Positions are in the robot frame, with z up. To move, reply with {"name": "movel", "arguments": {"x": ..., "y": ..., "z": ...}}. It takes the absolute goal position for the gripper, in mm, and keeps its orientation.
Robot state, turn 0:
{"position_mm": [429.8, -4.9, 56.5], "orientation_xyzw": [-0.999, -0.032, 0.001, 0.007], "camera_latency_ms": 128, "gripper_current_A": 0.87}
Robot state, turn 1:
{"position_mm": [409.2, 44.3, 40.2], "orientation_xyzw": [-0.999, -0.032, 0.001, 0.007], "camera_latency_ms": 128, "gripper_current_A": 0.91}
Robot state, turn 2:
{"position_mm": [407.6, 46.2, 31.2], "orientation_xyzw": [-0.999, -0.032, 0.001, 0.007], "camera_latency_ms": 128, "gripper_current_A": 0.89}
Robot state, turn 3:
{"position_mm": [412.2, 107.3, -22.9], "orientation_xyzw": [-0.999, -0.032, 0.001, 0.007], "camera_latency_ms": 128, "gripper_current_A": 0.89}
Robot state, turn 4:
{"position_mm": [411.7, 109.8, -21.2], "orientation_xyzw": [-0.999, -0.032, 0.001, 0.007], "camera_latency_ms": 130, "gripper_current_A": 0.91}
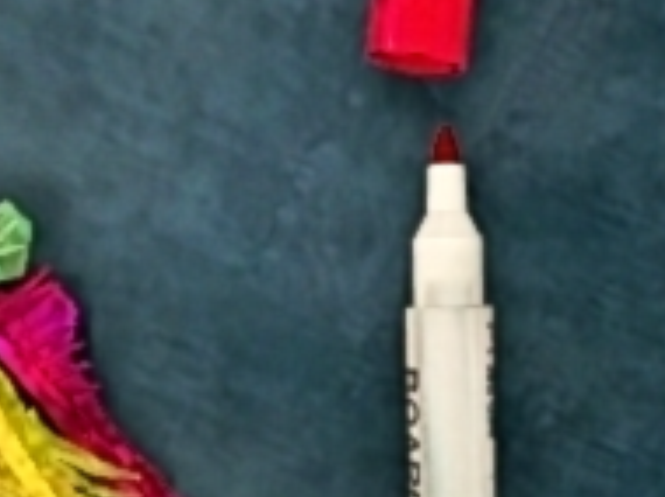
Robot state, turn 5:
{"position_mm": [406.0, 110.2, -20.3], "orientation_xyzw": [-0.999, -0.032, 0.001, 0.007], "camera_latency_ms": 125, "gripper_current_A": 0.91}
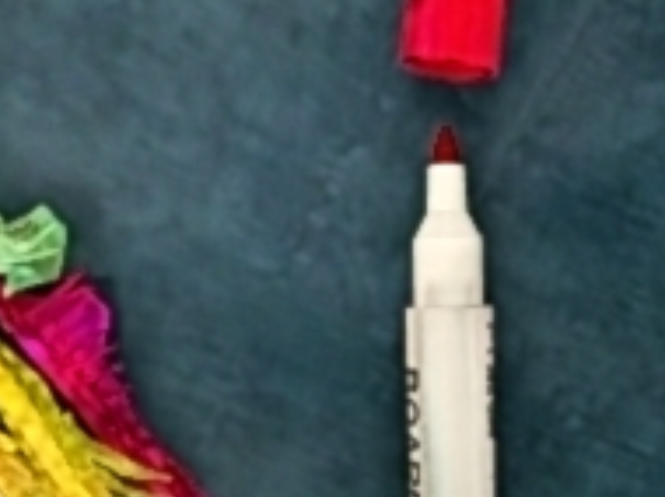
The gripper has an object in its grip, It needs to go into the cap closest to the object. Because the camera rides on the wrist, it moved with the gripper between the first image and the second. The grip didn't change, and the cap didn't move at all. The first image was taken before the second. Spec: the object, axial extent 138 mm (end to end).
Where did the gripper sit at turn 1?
[409.2, 44.3, 40.2]

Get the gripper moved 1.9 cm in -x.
{"name": "movel", "arguments": {"x": 387.0, "y": 110.2, "z": -20.3}}

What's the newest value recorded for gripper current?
0.91 A
